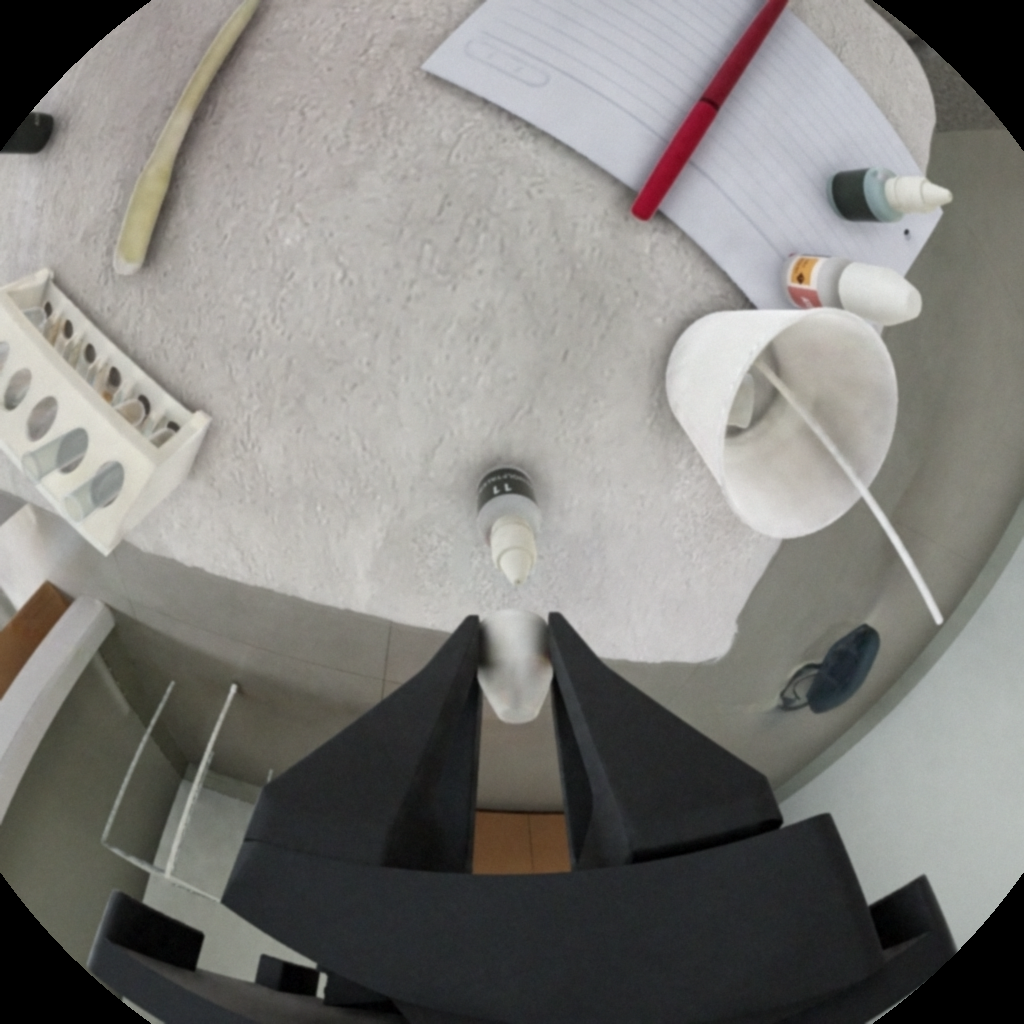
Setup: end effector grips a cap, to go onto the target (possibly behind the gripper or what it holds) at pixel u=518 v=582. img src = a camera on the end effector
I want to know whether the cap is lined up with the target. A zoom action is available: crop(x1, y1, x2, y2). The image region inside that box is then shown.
crop(370, 530, 580, 740)
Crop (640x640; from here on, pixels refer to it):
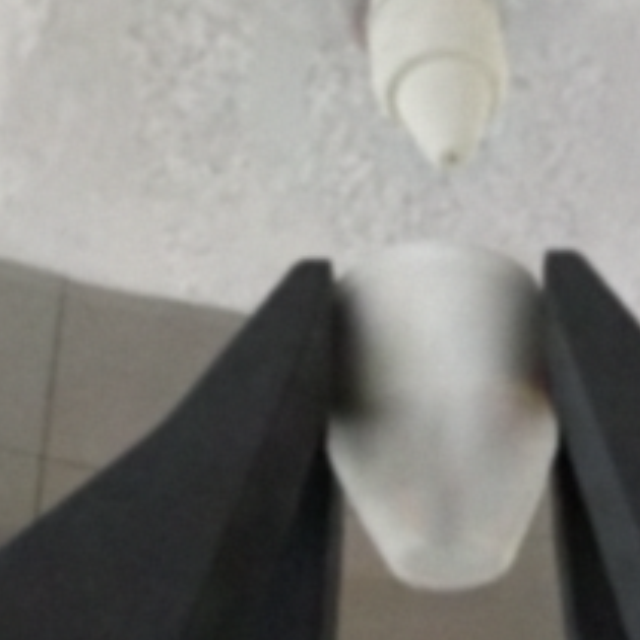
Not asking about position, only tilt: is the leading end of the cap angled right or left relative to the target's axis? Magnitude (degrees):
0°
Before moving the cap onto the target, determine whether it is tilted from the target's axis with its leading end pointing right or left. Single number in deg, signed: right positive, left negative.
0
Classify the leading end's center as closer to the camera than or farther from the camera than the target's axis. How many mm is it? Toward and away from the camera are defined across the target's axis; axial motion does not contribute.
farther, 7 mm
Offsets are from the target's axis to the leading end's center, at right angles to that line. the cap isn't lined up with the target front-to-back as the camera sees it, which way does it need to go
forward, toward the camera
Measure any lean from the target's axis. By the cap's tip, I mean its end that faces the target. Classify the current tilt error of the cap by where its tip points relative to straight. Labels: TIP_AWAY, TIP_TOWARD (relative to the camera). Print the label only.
TIP_TOWARD
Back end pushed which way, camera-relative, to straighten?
Toward the camera.
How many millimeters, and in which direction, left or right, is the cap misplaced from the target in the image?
3 mm, left
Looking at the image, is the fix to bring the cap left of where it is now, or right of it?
The fix is to bring it right.
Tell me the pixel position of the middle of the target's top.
(452, 158)
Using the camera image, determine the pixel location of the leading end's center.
(434, 310)
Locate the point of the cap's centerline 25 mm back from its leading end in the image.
(451, 560)
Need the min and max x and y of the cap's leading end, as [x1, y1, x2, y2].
[323, 237, 543, 375]
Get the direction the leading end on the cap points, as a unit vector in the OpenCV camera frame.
[-0.05, -0.57, 0.82]
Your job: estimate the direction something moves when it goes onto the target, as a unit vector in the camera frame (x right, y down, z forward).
[-0.05, -0.51, 0.86]
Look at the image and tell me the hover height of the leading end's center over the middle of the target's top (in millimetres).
12 mm
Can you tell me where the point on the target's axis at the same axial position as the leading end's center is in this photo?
(461, 252)
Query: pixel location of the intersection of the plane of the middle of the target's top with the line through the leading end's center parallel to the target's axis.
(427, 216)
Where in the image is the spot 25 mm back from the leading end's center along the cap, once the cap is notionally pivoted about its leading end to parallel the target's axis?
(452, 548)
